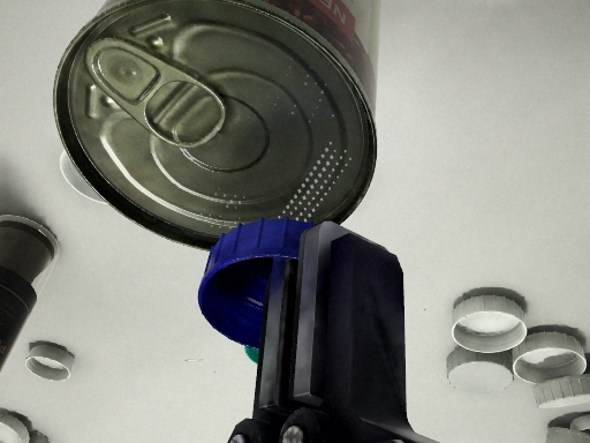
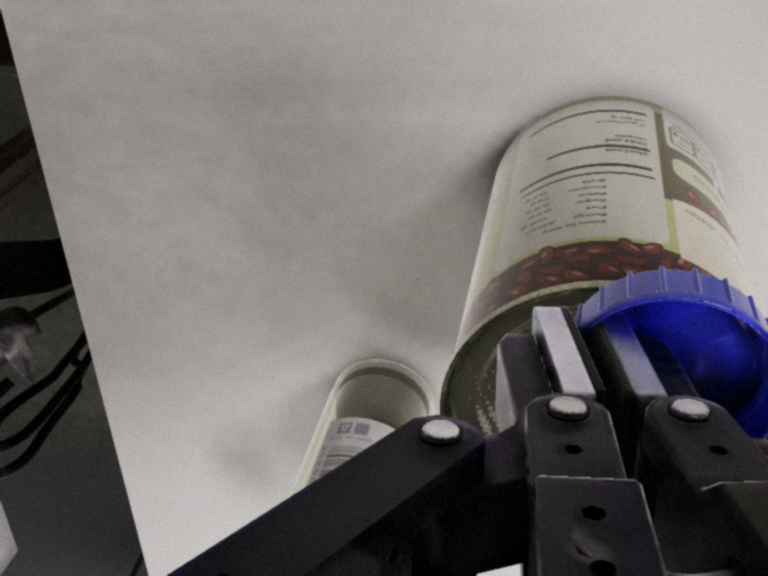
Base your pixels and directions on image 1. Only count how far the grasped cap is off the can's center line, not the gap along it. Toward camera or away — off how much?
22 mm away from the camera.
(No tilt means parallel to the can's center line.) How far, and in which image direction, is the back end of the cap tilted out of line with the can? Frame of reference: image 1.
2° to the right
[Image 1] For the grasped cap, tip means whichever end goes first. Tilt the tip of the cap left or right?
Right
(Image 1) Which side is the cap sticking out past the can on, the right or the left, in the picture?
right
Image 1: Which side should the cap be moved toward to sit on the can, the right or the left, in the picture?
left
